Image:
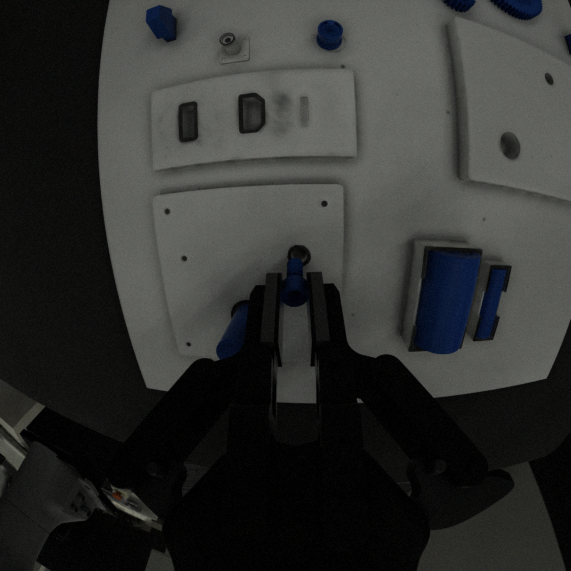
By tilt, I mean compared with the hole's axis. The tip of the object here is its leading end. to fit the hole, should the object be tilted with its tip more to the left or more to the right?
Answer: right

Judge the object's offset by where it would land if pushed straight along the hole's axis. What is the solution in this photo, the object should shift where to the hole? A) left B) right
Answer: B

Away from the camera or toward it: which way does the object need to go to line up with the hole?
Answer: toward

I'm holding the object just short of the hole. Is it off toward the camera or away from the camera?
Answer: It's off away from the camera.

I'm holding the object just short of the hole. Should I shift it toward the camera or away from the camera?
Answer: I should shift it toward the camera.

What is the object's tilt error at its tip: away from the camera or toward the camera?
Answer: The tip is off by 14° toward the camera.
